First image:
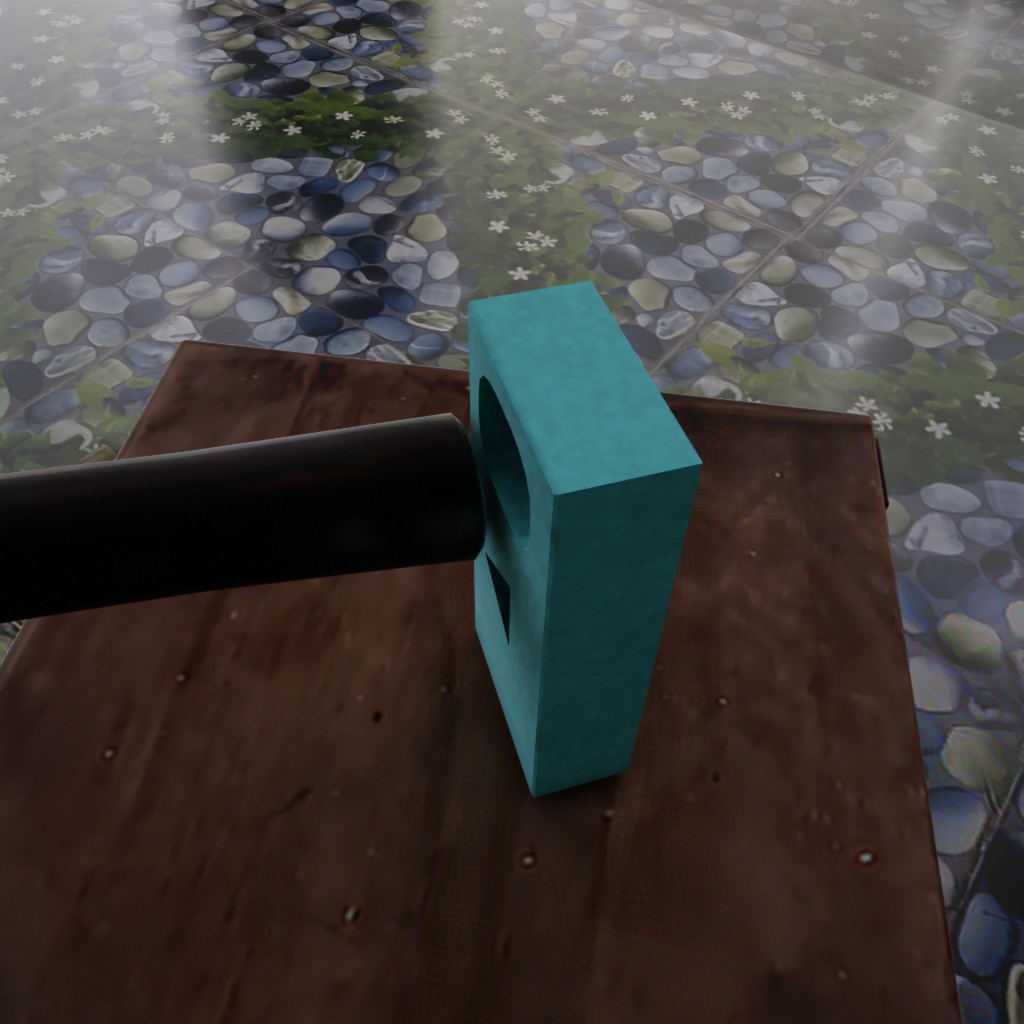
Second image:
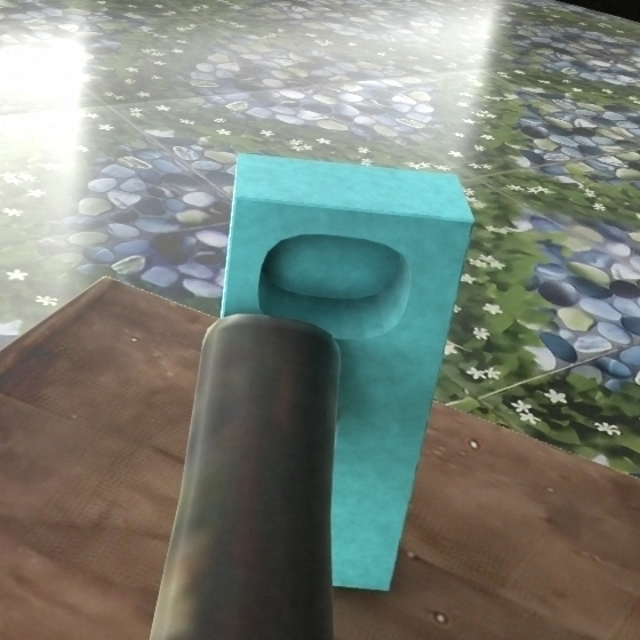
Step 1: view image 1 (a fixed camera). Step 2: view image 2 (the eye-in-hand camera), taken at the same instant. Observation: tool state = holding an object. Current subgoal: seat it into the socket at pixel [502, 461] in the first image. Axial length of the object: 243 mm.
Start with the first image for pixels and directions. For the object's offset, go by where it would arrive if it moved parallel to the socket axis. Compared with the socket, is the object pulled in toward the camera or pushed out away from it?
Pushed out
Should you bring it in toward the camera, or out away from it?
In toward the camera
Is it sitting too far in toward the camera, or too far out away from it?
Too far out away from it
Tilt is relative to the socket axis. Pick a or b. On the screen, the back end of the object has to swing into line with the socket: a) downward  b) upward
a
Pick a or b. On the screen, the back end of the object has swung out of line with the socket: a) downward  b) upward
b
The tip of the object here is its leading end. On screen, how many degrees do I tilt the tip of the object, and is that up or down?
4°, up
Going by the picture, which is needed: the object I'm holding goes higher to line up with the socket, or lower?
higher
